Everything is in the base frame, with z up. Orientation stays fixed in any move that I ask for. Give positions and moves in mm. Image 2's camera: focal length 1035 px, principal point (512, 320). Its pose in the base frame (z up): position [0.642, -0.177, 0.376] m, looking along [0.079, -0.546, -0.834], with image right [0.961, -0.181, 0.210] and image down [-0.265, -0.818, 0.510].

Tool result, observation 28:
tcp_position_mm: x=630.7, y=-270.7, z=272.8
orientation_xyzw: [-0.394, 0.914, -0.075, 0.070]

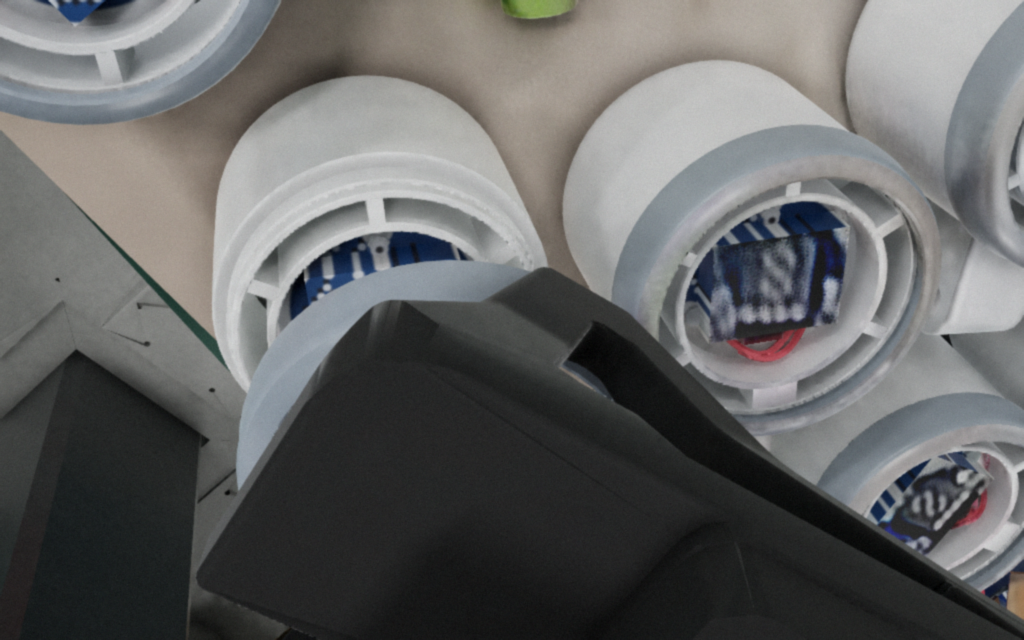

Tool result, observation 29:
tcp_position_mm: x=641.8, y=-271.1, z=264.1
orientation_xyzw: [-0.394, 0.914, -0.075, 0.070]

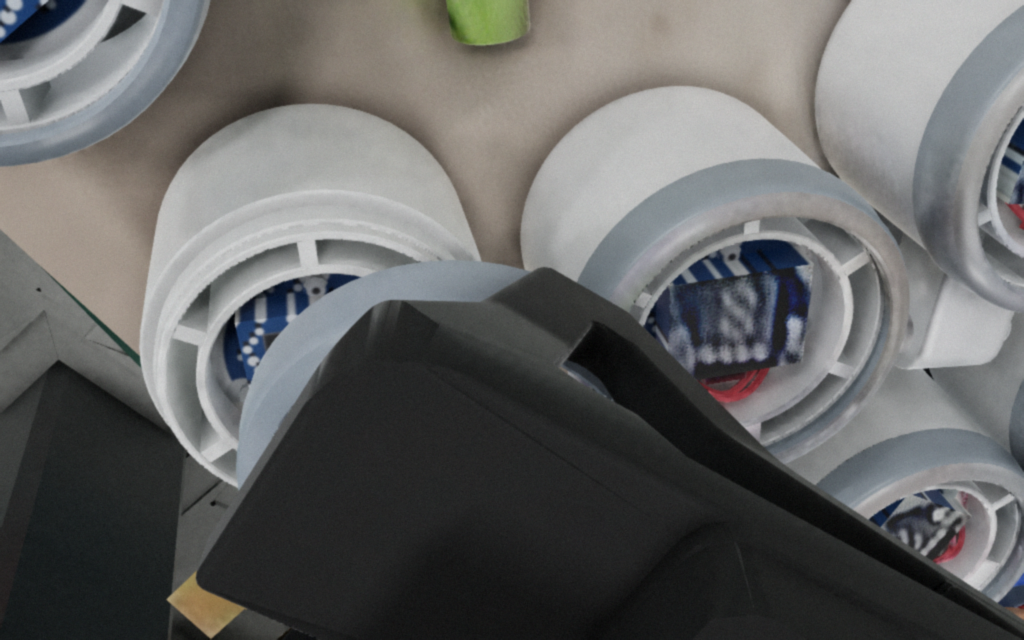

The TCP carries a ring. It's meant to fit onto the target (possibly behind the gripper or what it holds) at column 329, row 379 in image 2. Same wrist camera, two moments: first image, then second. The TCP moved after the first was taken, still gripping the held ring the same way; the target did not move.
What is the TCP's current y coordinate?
-271.1
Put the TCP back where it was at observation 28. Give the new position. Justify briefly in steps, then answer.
Now at x=641.8, y=-271.1, z=264.1
Move by x=-11.1, y=0.4, z=8.7
x: 641.8 - 11.1 = 630.7
y: -271.1 + 0.4 = -270.7
z: 264.1 + 8.7 = 272.8
Answer: x=630.7, y=-270.7, z=272.8
